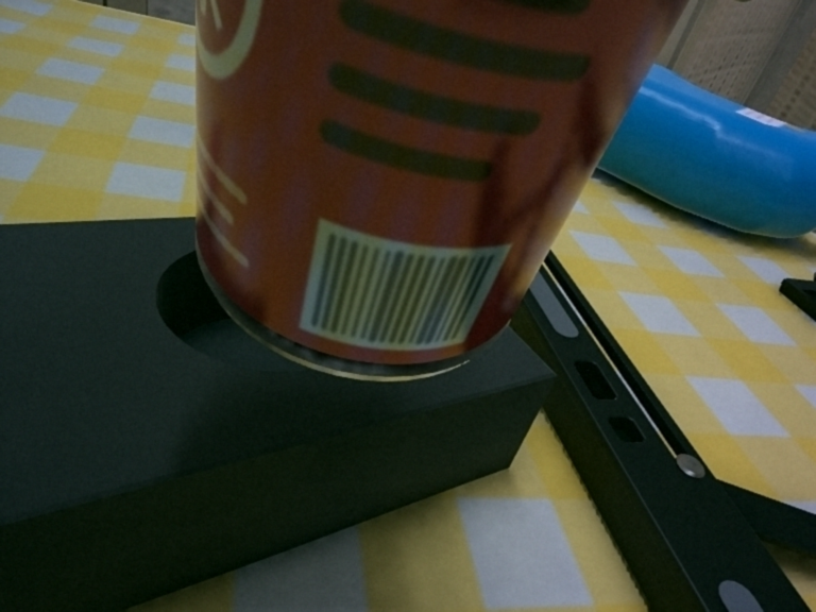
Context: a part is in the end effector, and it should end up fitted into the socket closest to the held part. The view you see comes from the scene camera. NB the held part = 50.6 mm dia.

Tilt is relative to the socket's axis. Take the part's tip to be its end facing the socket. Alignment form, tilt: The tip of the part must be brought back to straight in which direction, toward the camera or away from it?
The tip must be brought back 11° toward the camera.
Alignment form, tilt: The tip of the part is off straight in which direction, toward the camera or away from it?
The tip is off straight by 11° away from the camera.
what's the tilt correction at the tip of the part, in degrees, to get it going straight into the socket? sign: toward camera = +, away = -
+11°
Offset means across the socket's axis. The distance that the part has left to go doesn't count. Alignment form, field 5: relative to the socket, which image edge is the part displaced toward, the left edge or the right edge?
Right edge
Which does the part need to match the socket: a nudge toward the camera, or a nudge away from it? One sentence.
It needs a nudge away from the camera.
